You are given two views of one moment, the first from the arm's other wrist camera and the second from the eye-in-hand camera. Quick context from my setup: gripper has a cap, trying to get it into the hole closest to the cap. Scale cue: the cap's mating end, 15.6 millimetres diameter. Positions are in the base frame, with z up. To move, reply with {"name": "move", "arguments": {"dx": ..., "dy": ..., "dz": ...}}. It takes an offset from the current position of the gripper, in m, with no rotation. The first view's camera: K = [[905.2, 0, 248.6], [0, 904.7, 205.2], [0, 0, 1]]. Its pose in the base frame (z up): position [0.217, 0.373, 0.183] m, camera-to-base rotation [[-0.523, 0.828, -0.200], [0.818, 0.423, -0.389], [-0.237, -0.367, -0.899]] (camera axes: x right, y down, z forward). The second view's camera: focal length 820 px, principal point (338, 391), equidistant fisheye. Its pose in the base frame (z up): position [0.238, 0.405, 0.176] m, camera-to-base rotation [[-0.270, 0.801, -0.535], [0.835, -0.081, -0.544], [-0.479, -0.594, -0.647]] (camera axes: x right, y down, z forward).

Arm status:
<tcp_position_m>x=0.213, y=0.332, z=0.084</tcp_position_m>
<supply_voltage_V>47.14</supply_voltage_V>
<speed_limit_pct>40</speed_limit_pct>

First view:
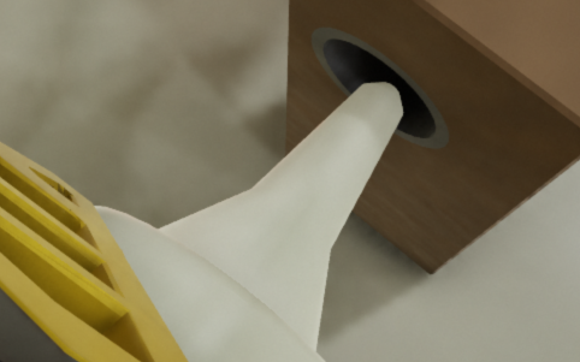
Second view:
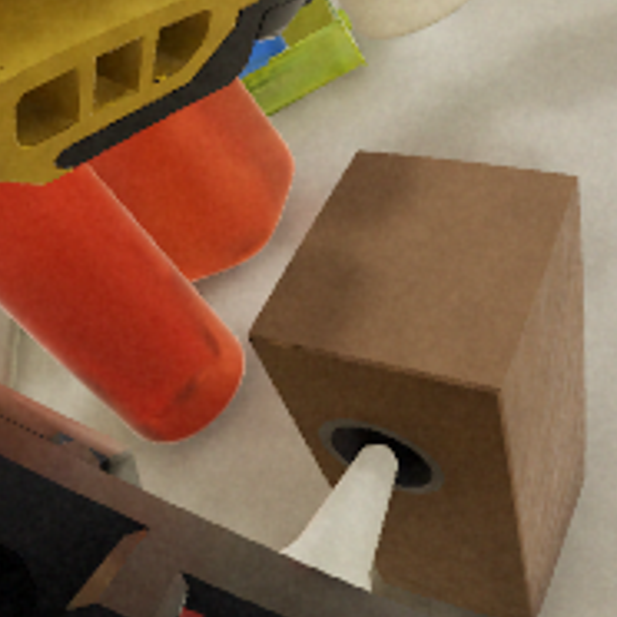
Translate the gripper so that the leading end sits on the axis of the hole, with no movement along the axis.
{"name": "move", "arguments": {"dx": 0.000, "dy": -0.003, "dz": -0.004}}

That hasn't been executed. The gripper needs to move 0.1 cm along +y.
{"name": "move", "arguments": {"dx": 0.000, "dy": 0.001, "dz": 0.000}}

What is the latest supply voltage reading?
47.14 V
